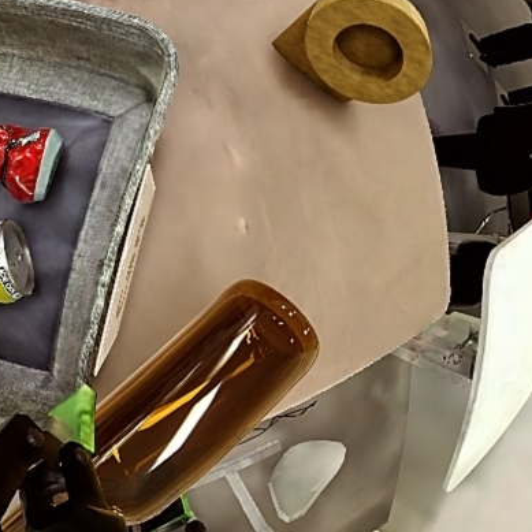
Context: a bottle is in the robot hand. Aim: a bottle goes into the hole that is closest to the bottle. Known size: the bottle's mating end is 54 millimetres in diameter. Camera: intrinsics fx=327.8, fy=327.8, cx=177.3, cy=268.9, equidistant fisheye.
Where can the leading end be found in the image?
[280, 316]
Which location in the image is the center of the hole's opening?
[367, 55]
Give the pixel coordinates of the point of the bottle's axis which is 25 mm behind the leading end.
[242, 354]
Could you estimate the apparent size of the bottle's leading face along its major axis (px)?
104
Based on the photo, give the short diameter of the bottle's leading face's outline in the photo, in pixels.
37
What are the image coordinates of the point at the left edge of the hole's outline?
[332, 47]
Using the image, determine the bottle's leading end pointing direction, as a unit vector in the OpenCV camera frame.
[0.73, -0.64, 0.22]
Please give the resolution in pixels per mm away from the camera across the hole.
1.1
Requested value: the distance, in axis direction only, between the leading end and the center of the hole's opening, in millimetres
200
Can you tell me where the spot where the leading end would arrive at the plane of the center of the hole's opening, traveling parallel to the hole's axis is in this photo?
[350, 58]
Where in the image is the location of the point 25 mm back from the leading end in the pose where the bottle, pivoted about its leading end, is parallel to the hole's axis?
[259, 367]
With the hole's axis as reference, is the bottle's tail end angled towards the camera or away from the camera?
towards
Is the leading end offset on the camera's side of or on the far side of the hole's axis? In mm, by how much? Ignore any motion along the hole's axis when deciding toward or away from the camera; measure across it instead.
7 mm to the far side
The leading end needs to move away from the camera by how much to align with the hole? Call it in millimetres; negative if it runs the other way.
-7
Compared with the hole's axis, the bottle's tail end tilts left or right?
left
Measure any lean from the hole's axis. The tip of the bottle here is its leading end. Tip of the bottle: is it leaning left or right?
Right.
